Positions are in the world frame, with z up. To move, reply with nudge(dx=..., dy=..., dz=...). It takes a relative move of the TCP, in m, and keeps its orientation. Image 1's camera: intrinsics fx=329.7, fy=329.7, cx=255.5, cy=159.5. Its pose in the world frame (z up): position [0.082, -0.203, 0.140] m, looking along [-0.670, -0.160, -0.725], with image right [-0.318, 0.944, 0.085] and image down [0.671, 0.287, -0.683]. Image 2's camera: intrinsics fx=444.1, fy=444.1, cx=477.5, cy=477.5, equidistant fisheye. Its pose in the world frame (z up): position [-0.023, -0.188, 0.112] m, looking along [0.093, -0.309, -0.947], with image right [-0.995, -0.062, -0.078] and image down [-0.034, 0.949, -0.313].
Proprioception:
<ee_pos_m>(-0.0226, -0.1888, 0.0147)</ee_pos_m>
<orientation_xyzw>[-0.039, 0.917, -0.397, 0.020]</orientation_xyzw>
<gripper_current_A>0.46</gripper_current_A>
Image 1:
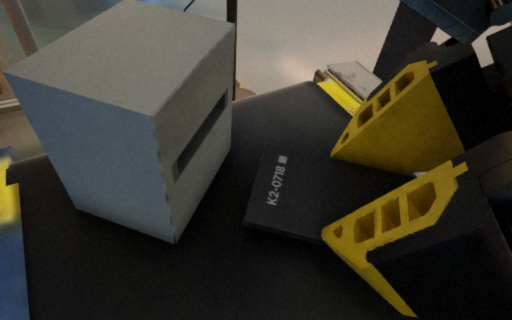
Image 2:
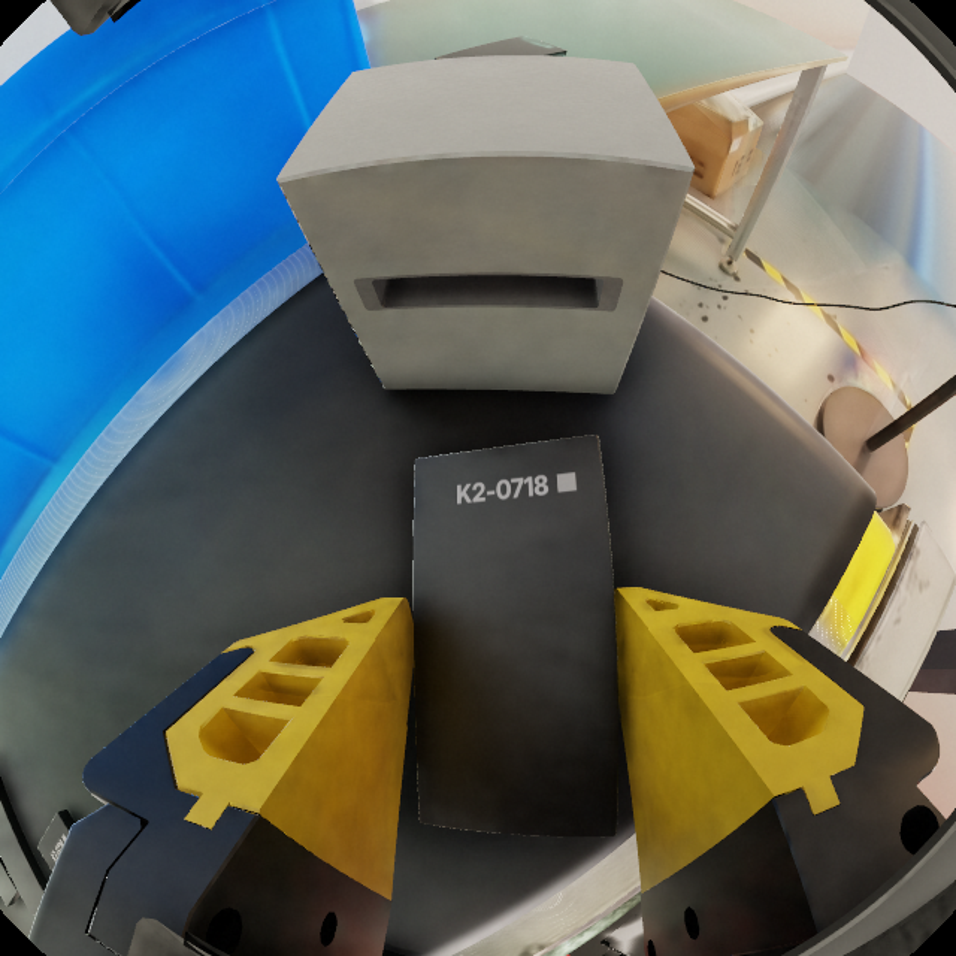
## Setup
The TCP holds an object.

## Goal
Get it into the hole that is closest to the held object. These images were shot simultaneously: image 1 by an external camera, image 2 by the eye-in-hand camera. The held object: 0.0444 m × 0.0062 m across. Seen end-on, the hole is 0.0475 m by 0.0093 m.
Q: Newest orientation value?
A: [-0.039, 0.917, -0.397, 0.020]
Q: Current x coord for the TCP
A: -0.0226
